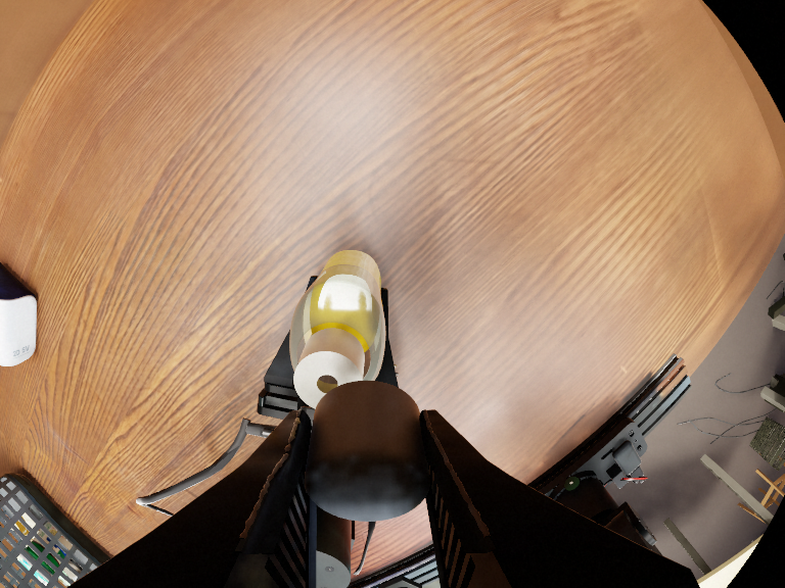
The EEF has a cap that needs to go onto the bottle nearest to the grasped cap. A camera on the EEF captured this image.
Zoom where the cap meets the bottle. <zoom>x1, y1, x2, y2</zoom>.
<zoom>230, 310, 480, 560</zoom>
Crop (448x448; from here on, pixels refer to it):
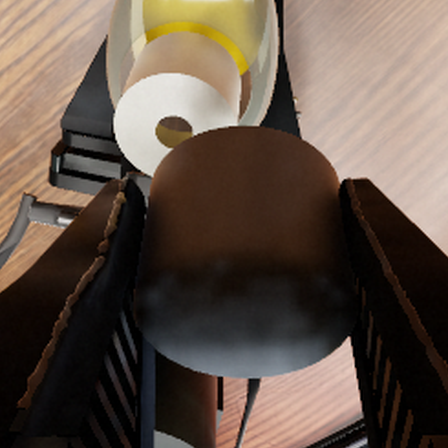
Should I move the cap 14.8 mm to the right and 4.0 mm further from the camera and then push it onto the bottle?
No. That move goes the wrong way. Swing the cap's back end 8° nearer to the camera, pivoting on its leading end. Move the cap 14.8 mm to the left and 4.0 mm further from the camera. Then guide it straight on.
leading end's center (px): [245, 201]
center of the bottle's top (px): [174, 132]
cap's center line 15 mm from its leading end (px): [245, 267]
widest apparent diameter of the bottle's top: 125 px
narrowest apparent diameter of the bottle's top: 107 px
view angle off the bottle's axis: 29°
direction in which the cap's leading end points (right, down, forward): [-0.05, -0.38, 0.92]
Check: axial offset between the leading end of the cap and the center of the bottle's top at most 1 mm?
no
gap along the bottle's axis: 28.0 mm
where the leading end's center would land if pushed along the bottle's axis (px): [246, 125]
